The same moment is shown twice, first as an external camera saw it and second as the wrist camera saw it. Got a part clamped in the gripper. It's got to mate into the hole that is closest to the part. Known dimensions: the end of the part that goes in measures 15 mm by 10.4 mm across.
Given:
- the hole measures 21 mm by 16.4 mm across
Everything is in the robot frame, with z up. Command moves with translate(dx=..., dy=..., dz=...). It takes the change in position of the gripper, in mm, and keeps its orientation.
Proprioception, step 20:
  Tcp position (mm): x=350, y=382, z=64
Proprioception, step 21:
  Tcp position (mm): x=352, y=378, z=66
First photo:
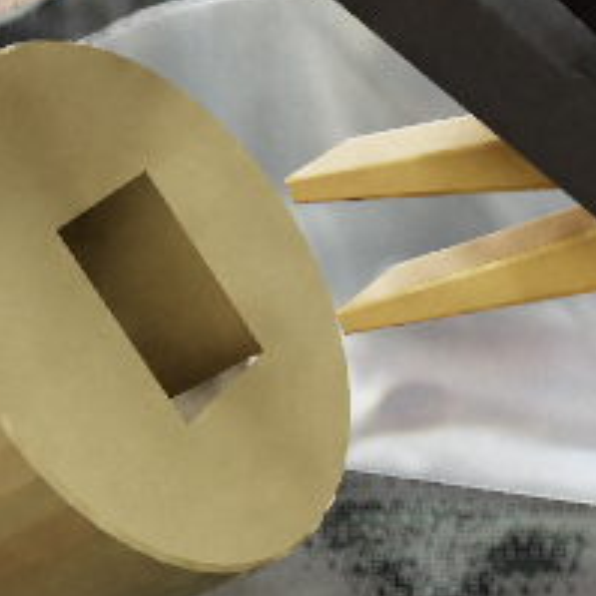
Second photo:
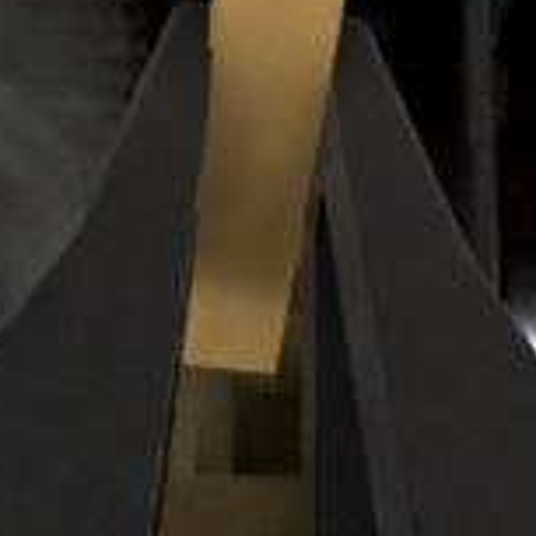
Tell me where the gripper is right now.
x=352, y=378, z=66
